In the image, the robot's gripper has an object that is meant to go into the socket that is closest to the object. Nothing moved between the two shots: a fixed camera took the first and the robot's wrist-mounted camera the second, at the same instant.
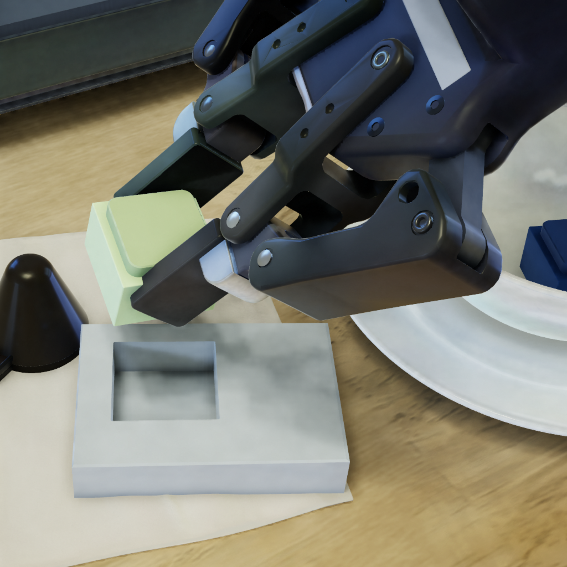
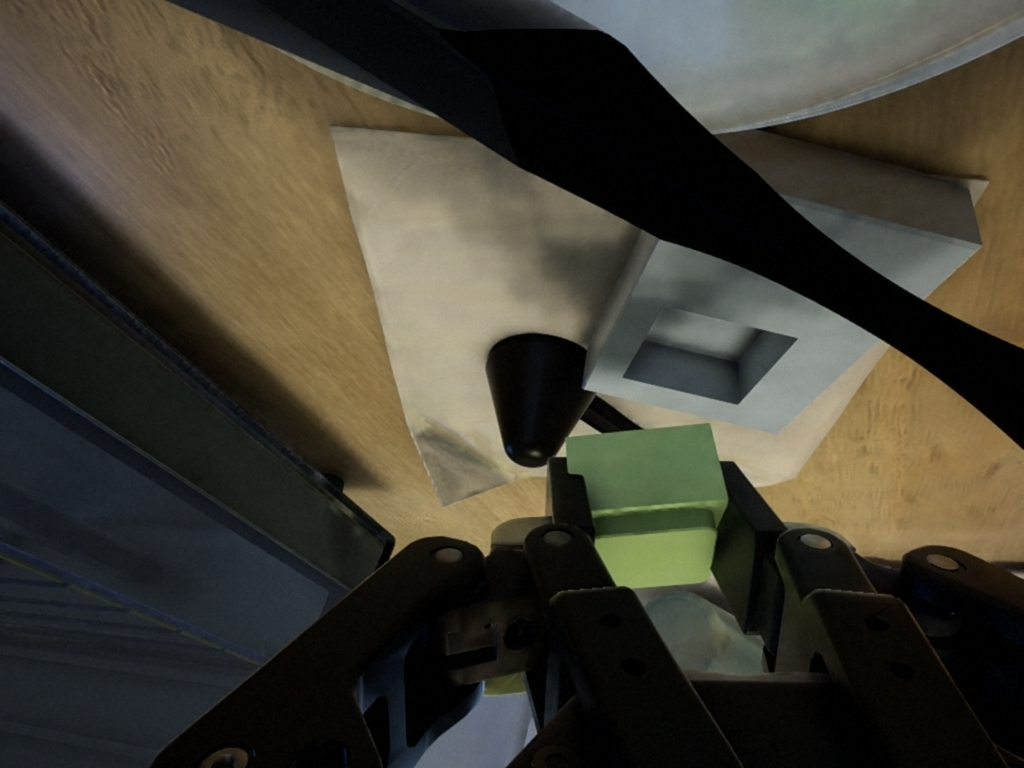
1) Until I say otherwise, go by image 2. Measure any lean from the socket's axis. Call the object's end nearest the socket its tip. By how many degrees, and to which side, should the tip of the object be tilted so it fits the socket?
12° to the right
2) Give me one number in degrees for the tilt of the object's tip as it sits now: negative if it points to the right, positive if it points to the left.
+12°
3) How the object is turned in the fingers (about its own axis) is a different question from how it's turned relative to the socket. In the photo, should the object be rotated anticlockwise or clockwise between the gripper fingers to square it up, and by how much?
It should be rotated 9° clockwise between the fingers.
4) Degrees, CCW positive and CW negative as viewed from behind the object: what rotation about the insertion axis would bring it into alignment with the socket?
-18°
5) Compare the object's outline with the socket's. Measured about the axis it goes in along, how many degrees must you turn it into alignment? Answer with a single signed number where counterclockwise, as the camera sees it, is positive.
-18 degrees
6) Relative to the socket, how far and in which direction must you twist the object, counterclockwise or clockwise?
Twist it 18° clockwise.
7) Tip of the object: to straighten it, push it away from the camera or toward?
Toward
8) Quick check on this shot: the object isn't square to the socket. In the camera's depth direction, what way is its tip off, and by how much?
Away from the camera, 6°
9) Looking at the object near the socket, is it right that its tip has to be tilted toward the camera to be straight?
Yes
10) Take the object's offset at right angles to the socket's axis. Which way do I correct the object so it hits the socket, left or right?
right
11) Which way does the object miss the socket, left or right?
left
